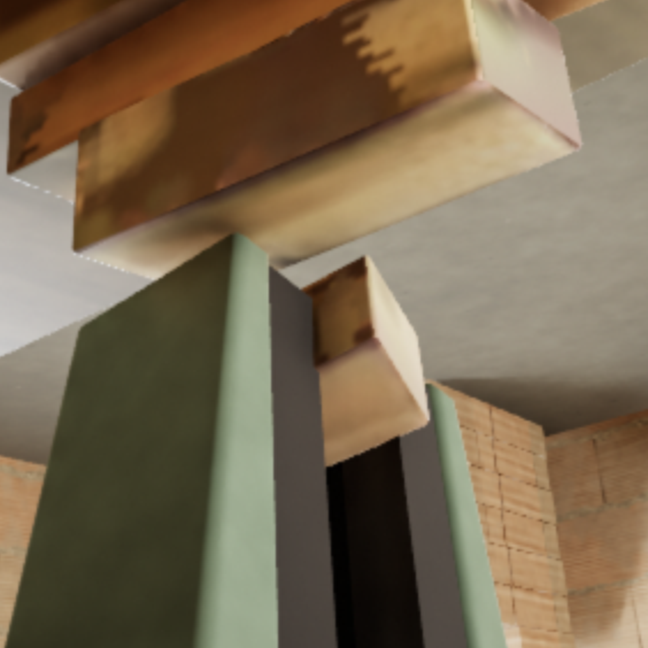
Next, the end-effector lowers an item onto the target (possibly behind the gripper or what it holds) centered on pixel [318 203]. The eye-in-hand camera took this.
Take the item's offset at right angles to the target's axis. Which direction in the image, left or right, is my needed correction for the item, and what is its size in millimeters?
Right, 0.9 mm
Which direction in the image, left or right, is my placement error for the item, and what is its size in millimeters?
Left, 0.9 mm
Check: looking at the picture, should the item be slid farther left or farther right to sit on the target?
Farther right
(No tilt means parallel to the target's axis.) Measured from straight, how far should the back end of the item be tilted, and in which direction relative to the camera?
19°, away from the camera
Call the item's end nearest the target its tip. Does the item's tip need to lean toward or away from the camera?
It needs to lean toward the camera.
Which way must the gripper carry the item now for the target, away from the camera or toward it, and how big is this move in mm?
Toward the camera, 21.4 mm.
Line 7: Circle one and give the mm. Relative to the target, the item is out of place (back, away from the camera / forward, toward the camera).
Back, away from the camera, 21.4 mm
